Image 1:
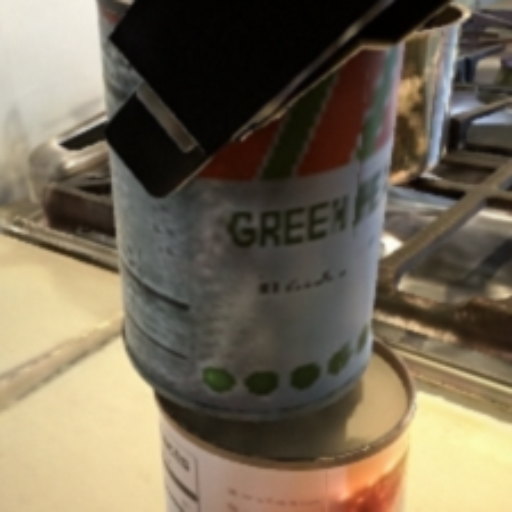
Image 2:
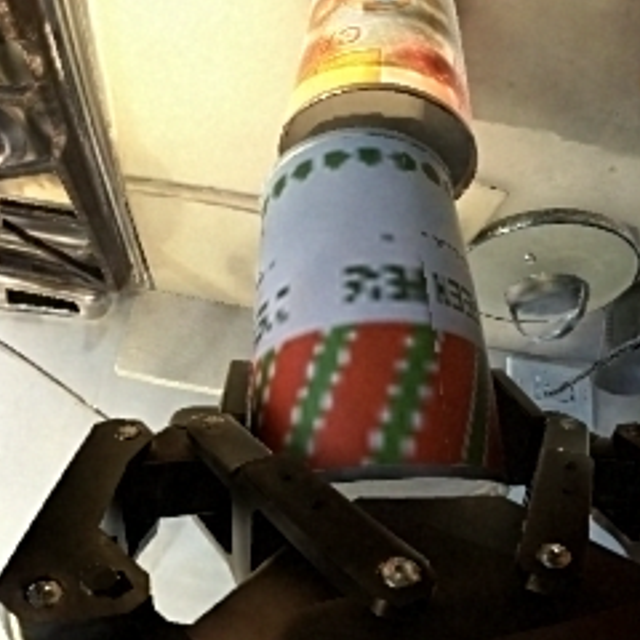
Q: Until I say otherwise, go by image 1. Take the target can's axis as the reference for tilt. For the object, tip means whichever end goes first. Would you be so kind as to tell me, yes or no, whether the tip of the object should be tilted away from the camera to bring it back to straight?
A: No
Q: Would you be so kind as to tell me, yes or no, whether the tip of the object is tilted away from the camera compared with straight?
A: Yes
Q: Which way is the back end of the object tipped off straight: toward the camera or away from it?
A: The back end is tipped toward the camera.
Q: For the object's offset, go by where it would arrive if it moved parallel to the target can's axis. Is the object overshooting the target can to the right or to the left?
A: left
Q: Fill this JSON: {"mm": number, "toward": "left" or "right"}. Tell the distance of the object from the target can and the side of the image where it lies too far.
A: {"mm": 10, "toward": "left"}
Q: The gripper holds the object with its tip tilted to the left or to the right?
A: The tip is tilted to the left.
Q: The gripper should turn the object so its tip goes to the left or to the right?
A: So the tip goes to the right.
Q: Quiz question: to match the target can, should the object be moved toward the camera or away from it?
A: Toward it
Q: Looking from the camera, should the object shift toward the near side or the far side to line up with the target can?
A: Near side
